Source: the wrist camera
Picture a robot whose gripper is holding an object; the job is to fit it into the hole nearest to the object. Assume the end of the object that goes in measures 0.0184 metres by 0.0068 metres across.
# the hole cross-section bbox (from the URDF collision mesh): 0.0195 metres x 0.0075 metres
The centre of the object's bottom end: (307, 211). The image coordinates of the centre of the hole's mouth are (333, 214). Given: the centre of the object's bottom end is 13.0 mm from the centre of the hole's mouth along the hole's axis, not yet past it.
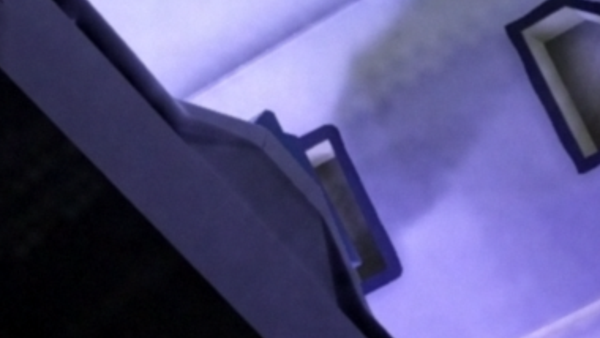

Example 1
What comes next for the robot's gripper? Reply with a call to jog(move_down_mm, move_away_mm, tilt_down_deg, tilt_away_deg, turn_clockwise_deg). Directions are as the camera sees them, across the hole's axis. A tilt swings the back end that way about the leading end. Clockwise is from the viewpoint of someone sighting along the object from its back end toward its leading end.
jog(-0.2, 1.7, 0, 1, 3)
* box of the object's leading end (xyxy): [253, 134, 363, 289]
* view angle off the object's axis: 22.1°
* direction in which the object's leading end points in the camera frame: [0.45, 0.08, 0.89]
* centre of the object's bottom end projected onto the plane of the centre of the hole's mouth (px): (345, 218)
